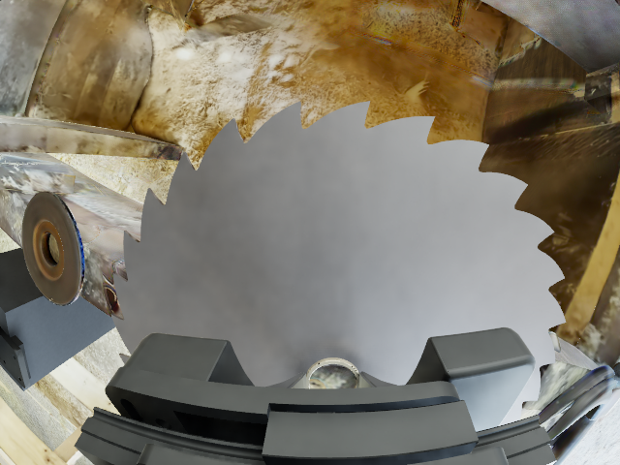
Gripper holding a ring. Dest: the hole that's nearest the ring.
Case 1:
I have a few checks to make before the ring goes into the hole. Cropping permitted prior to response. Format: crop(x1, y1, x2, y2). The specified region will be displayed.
crop(260, 290, 380, 410)
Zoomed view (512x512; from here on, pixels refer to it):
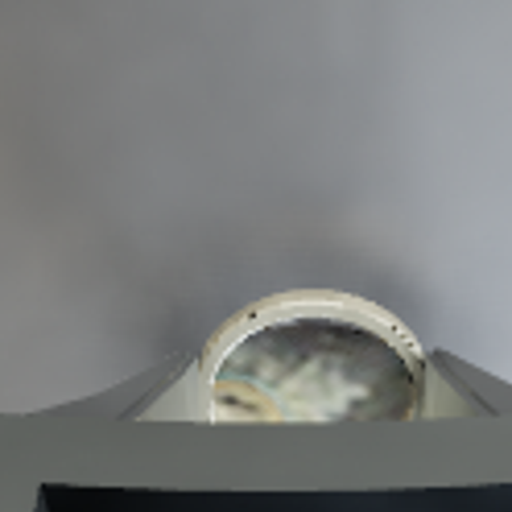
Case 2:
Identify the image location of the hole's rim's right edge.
(427, 415)
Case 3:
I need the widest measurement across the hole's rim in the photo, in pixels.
224 px
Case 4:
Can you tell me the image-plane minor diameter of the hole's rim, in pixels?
166 px
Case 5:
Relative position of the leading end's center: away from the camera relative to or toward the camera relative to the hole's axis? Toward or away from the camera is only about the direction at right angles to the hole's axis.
toward
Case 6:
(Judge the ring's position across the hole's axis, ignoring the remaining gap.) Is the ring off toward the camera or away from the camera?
toward the camera
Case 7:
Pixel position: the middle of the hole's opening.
(313, 411)
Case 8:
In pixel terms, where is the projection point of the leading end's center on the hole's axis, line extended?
(312, 434)
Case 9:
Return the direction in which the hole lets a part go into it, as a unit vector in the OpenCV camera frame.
[0.11, -0.17, 0.98]
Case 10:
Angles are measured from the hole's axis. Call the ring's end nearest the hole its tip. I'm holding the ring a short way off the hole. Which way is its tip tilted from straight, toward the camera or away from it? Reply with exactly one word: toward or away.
away
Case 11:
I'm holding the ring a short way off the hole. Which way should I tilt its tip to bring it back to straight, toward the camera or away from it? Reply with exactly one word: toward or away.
toward
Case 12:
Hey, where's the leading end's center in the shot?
(311, 388)
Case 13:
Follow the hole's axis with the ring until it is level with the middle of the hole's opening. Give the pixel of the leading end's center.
(313, 366)
